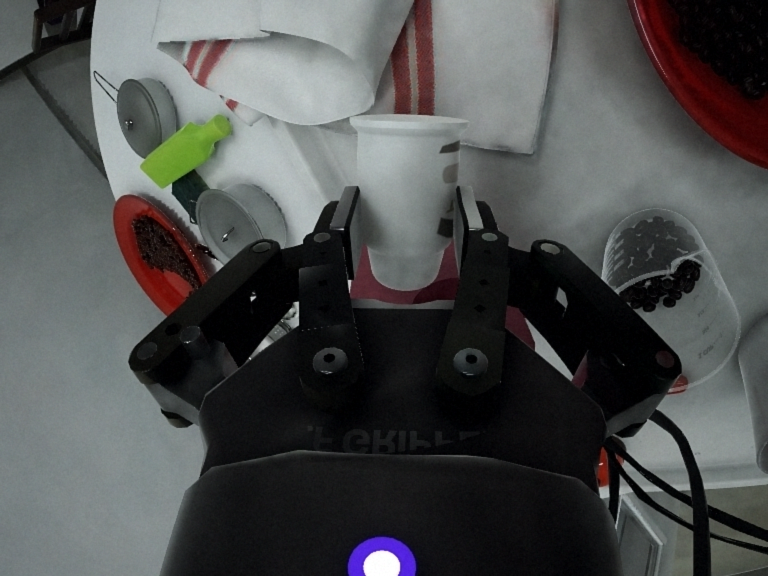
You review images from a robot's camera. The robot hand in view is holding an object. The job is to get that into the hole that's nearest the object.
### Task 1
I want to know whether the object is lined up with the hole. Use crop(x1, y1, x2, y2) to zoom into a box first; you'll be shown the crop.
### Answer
crop(240, 30, 620, 410)
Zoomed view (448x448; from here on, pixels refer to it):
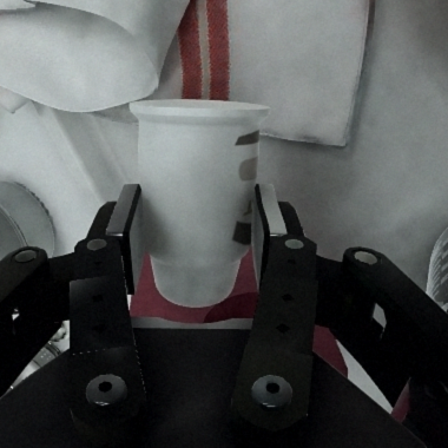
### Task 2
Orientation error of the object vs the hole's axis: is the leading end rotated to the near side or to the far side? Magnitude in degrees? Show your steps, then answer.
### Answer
If it were straight, the object would be seen about 58° from end-on
It's seen about 63° from end-on
Its tail end leans 63 - 58 = 5° to the far side, so its leading end points to the near side
Answer: near side, 5°
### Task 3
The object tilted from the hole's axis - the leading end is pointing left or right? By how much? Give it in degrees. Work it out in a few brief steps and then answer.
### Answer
Leading end at (194, 295)
50 mm back along its center line: (198, 163)
If it were straight, that would be at (162, 170)
The difference has a component of 35.7 px right
At about 3.0 px/mm, that's 35.7 / 3.0 = 11.9 mm
Its tail end leans asin(11.9 / 50) = 14° that way, so its leading end points left
Answer: left, 14°
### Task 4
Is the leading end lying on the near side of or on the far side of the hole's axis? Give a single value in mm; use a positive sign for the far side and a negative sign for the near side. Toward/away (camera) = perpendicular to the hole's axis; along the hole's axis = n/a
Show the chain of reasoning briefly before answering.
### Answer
Leading end at (194, 295), hole at (250, 319)
Gap along the axis ≈ 25.8 mm
Pushed straight in, it lands at (206, 347)
Its miss has a component of 18.4 px to the near side
Scale that way ≈ 1.45 px/mm
Offset = 18.4 / 1.45 = 12.7 mm
Answer: -12.7
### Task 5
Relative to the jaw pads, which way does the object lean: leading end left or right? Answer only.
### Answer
left
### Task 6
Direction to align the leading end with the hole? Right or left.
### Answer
right
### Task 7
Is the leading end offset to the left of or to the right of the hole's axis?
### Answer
left
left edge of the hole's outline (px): (202, 329)
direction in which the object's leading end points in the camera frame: [-0.01, 0.88, 0.48]
